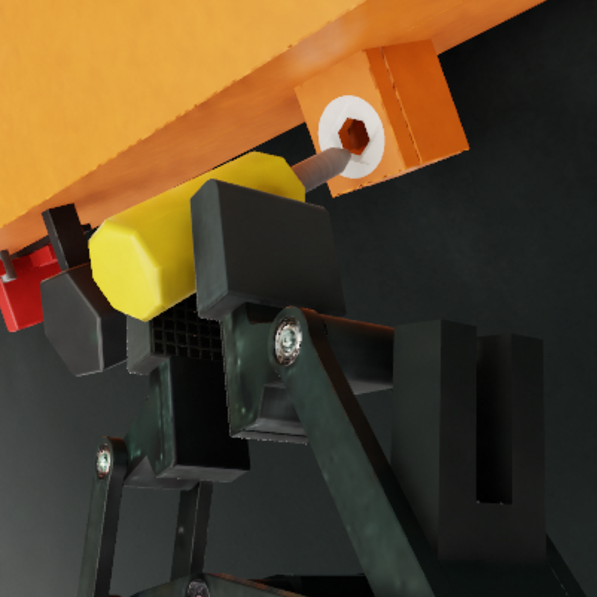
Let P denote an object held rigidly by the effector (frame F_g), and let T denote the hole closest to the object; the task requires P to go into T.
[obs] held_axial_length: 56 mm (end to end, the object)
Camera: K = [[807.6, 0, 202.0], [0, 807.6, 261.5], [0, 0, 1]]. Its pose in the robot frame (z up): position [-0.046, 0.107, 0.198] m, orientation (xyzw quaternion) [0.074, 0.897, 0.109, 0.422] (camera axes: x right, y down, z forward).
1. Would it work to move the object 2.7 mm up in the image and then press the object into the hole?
Not yet. Swing the object's tail end 8° up in the image and 4° farther from the camera, pivoting on its leading end. Then make that move, and push it straight in.
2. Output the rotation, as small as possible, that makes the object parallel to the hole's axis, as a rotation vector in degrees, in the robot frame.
[7, 4, 0]
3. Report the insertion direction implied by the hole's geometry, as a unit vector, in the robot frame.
[0.00, 0.00, -1.00]
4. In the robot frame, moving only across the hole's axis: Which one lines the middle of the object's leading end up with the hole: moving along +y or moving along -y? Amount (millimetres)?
2.7 mm -y
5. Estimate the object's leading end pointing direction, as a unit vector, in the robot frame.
[0.07, -0.13, -0.99]
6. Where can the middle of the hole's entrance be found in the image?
(350, 137)
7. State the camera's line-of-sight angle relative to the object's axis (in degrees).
37
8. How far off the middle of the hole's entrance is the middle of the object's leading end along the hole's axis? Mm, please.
2.0 mm
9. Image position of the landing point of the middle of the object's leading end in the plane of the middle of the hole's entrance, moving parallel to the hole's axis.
(353, 152)
